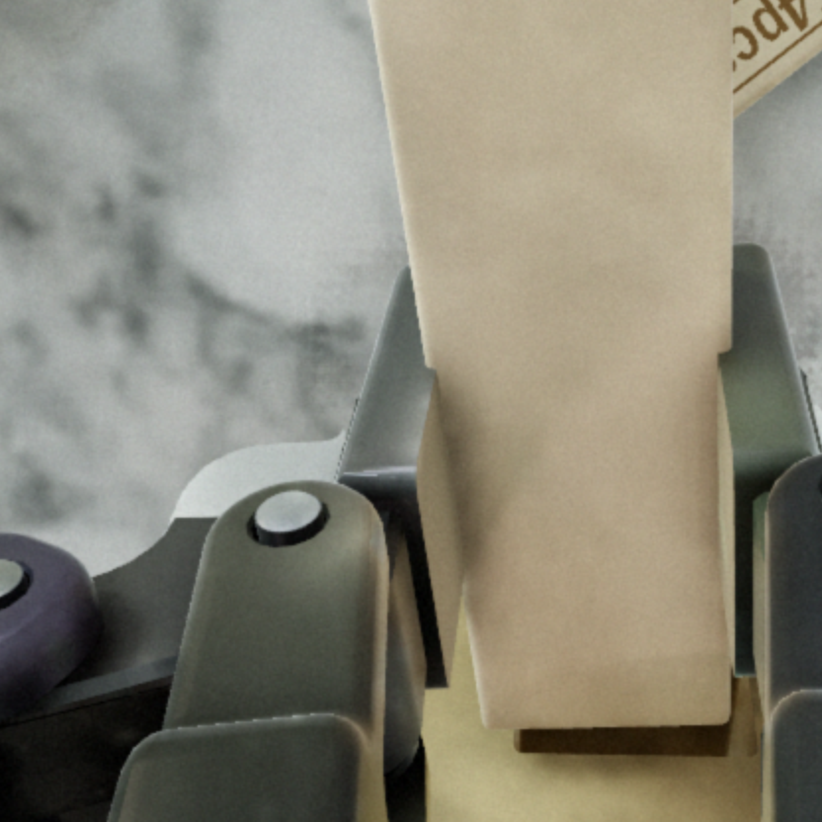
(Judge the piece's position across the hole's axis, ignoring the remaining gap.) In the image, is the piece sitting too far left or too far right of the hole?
Left
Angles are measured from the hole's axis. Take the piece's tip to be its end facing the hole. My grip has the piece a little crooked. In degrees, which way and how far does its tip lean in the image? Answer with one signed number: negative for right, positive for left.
-5°
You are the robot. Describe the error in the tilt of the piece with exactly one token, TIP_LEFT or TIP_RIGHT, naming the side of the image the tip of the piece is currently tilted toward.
TIP_RIGHT
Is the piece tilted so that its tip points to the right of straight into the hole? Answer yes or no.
yes
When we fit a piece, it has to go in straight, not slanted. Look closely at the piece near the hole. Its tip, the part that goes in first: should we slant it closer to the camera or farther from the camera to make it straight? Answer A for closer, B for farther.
B
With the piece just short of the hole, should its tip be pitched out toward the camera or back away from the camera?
Back away from the camera
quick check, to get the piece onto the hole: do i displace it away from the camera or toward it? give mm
away from the camera, 2.0 mm
